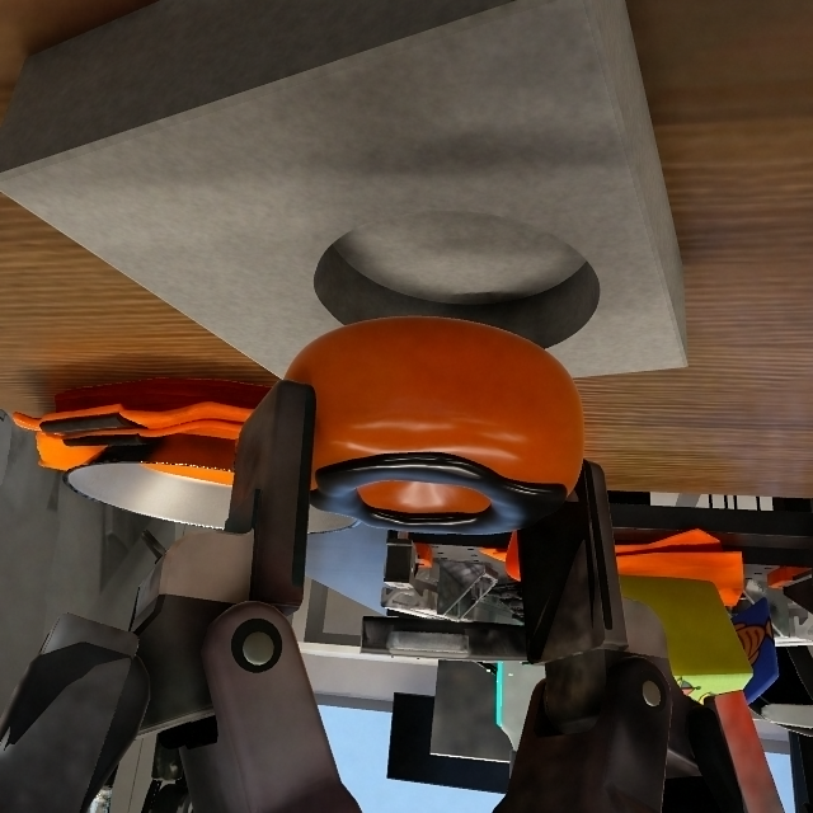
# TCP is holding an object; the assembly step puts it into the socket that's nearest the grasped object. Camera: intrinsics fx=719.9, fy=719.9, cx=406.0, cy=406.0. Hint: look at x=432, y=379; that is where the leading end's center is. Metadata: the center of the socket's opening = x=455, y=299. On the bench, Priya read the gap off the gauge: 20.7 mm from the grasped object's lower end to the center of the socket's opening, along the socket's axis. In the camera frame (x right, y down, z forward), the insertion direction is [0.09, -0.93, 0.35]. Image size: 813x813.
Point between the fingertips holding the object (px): x=426, y=428
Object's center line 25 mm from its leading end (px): x=423, y=499
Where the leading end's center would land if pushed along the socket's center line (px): x=439, y=289
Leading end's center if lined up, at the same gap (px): x=449, y=387
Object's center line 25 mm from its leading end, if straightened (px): x=422, y=500

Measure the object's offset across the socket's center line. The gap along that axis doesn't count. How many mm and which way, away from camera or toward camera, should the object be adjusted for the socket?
3.8 mm away from the camera.

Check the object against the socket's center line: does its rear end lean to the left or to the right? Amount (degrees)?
Right, 0.7°

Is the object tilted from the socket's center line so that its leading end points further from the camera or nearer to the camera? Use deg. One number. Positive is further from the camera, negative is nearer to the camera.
+1.7

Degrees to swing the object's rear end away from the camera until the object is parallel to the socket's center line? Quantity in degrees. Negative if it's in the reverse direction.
+1.7
